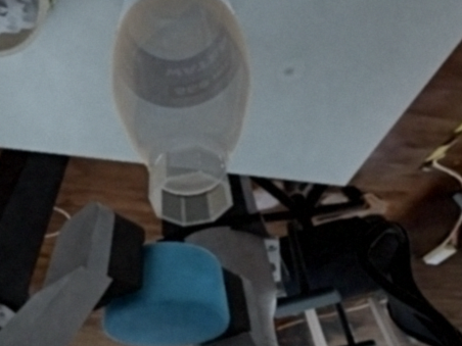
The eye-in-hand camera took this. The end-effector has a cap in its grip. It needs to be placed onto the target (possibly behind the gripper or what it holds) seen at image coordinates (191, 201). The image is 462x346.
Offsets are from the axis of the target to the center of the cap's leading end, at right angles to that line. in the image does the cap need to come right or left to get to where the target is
right

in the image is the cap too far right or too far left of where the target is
too far left

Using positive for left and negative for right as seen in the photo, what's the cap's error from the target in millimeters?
+8.5 mm

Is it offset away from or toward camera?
Away
